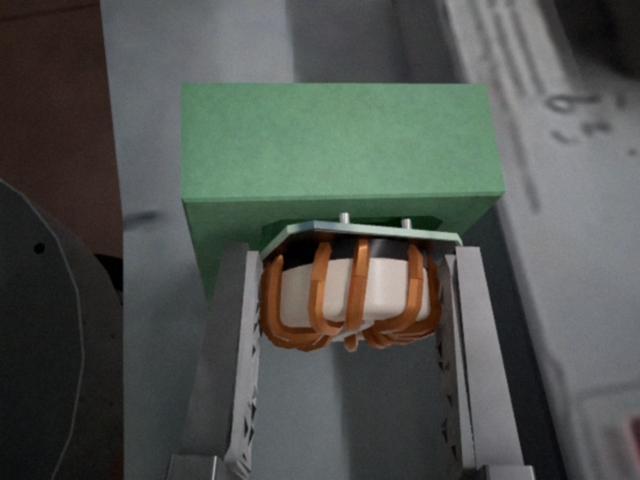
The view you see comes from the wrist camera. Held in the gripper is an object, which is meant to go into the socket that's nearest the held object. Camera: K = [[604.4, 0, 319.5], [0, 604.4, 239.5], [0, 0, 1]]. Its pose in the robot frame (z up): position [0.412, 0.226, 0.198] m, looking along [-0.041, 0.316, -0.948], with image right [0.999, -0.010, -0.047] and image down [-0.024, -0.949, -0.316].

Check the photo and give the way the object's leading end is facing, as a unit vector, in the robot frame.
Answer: [-0.05, 1.00, 0.00]
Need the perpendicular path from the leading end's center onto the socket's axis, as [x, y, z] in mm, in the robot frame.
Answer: [-0.4, 0.0, -12.0]
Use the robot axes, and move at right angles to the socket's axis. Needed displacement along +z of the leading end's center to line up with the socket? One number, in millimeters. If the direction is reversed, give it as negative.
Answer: -12.0
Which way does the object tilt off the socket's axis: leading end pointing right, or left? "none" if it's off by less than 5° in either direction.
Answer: none
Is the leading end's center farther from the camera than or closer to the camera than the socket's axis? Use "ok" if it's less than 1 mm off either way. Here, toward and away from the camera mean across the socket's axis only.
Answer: Closer
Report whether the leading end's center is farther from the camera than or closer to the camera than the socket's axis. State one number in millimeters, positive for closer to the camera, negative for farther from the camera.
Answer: +12.0
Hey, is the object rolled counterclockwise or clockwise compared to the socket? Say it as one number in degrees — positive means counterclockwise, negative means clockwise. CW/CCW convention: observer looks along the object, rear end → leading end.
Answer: -16
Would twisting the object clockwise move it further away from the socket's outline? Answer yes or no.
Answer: Yes
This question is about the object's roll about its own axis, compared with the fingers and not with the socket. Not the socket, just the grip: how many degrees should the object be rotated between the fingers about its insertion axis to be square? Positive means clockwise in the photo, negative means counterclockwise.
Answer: -24°
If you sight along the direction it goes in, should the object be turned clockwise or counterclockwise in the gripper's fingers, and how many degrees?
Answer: Counterclockwise, 24 degrees
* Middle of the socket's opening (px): [343, 247]
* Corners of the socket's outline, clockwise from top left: [262, 219], [449, 215], [403, 267], [257, 273]
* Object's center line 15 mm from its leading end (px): [350, 310]
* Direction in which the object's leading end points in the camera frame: [-0.06, -0.95, 0.32]
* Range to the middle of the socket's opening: 13.6 cm
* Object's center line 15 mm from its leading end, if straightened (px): [351, 310]
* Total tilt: 1°
